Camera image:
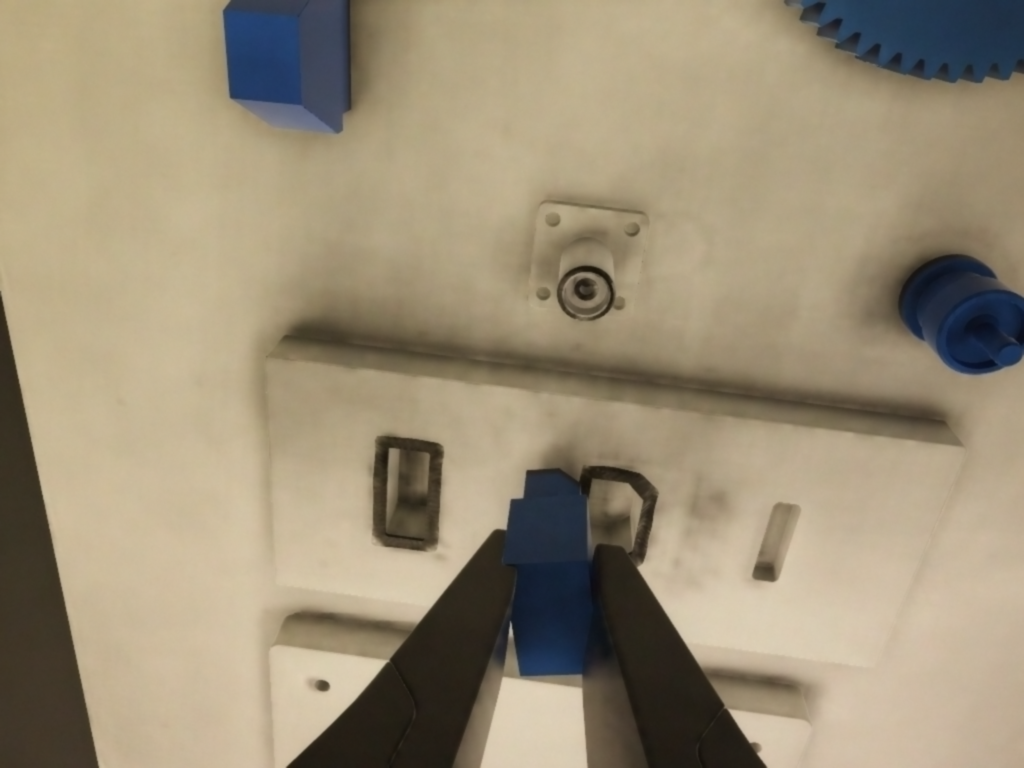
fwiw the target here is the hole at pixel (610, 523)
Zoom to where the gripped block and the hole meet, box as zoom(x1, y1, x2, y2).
zoom(430, 340, 720, 630)
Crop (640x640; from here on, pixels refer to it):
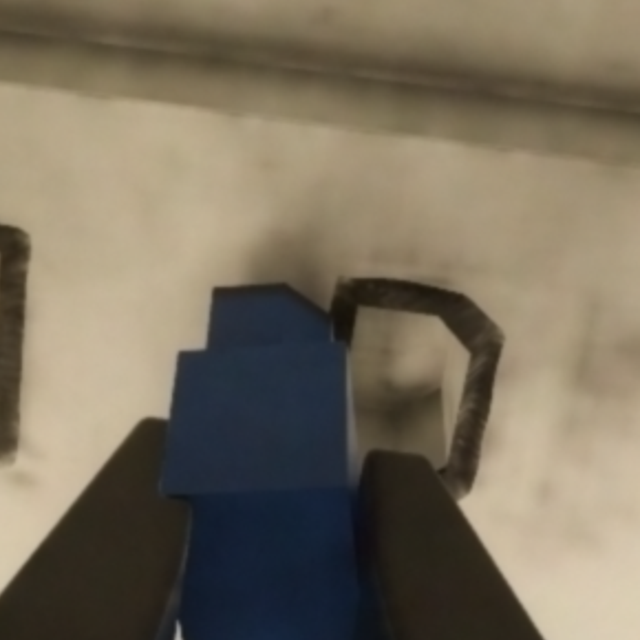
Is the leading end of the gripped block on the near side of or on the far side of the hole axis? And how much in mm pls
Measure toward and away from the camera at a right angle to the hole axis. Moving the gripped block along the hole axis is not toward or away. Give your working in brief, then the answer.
Leading end at (281, 378), hole at (398, 405)
Gap along the axis ≈ 3.4 mm
Pushed straight in, it lands at (282, 352)
Its miss has a component of 49.5 px to the near side
Scale that way ≈ 10.26 px/mm
Offset = 49.5 / 10.26 = 4.8 mm
Final answer: near side, 4.8 mm
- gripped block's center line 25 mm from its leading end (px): (270, 604)
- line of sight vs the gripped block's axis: 36 degrees
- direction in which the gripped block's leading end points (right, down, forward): [0.08, -0.45, 0.89]
